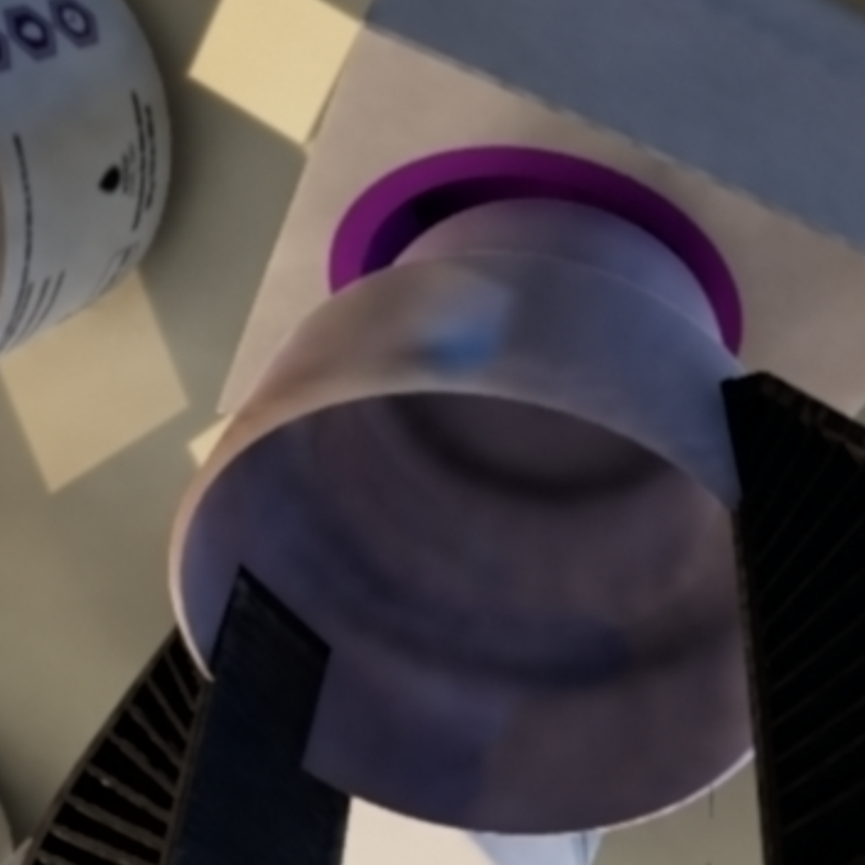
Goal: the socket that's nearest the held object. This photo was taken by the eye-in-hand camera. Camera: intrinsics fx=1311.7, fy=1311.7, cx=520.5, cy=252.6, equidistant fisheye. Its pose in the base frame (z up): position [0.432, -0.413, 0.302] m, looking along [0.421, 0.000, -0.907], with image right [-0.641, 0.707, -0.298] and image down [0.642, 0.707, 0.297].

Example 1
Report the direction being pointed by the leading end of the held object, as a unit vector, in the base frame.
[-0.02, -0.23, -0.97]
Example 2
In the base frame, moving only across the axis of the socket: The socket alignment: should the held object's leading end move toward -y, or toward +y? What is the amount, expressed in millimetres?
-y, 2.8 mm
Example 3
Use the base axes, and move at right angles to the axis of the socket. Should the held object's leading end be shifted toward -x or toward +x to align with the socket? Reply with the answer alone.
+x
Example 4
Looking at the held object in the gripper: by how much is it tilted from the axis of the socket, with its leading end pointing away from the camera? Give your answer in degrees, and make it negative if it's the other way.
15.2
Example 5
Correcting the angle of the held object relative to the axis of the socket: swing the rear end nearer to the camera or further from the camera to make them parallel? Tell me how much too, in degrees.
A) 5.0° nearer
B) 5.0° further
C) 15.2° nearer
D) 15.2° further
D
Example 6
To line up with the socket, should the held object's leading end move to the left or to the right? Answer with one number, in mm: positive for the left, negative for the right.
3.1
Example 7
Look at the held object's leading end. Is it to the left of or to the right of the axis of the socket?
Right
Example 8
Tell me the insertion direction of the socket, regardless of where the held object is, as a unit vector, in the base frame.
[-0.25, -0.34, -0.91]
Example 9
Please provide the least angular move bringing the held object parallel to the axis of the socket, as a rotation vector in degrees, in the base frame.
[-7, 13, -3]
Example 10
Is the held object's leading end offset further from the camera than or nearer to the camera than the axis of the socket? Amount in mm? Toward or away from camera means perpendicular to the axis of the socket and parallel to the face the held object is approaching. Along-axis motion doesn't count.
Further, 0.3 mm
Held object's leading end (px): (546, 349)
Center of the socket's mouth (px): (531, 313)
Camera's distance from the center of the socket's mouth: 17.7 cm
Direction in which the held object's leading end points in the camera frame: [0.14, -0.46, 0.88]
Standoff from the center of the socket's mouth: 5.3 mm
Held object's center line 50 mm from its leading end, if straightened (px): (464, 679)
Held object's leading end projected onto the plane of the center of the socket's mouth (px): (553, 320)
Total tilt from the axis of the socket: 15.2°
